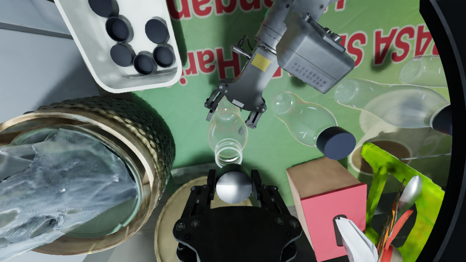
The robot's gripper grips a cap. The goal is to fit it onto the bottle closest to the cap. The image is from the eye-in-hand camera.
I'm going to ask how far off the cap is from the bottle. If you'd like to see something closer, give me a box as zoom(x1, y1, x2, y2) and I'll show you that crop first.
zoom(180, 130, 280, 230)
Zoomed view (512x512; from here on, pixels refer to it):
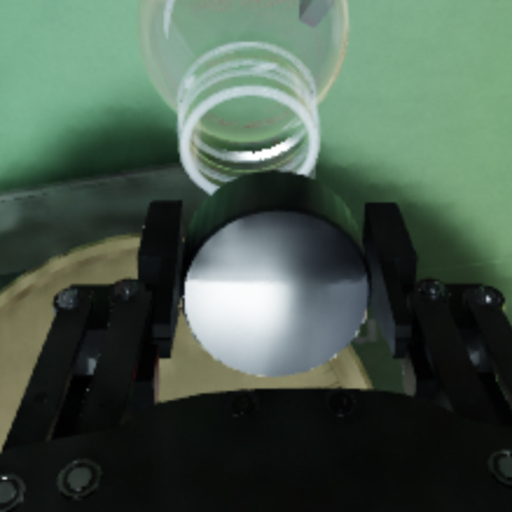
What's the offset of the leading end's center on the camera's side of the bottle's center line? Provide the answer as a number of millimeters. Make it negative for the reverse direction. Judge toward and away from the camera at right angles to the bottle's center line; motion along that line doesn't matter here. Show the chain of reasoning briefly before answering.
Leading end at (272, 251), bottle at (249, 148)
Gap along the axis ≈ 16.6 mm
Pushed straight on, it lands at (268, 205)
Its miss has a component of 57.6 px away from the camera
Scale that way ≈ 3.37 px/mm
Offset = 57.6 / 3.37 = 17.1 mm
=> -17.1
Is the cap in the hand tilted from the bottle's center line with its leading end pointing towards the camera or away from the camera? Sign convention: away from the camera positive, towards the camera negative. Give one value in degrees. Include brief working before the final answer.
If it were straight, the cap would be seen about 42° from end-on
It's seen about 29° from end-on
Its rear end leans 42 - 29 = 13° towards the camera, so its leading end points away from the camera
=> 13
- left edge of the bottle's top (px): (179, 154)
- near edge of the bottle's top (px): (245, 87)
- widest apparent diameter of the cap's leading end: 177 px
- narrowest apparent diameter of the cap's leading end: 159 px
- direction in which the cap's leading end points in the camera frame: [-0.05, -0.21, 0.98]
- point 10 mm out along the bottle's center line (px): (251, 174)
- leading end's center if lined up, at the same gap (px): (252, 192)
